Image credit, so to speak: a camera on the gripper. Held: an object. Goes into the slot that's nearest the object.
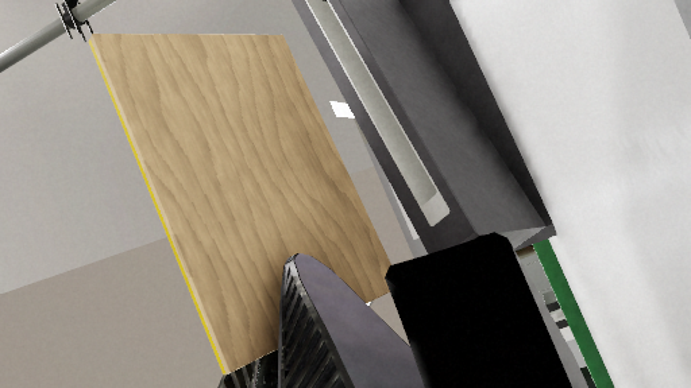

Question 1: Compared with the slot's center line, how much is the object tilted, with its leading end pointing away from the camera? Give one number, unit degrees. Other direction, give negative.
+4
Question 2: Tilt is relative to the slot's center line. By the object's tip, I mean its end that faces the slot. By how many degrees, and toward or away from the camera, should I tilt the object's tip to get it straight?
4 degrees, toward the camera.
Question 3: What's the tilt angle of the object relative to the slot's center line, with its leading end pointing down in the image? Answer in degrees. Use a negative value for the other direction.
-10
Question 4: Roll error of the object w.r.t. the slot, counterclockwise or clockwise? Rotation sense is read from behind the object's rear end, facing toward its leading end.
Clockwise
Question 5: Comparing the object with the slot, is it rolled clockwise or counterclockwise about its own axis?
Clockwise
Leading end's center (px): (337, 157)
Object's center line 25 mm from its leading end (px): (258, 174)
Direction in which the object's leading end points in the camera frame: [0.69, -0.20, 0.70]
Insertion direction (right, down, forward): [0.73, -0.02, 0.69]
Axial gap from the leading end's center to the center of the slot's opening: 8.5 mm
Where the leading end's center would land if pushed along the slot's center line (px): (360, 158)
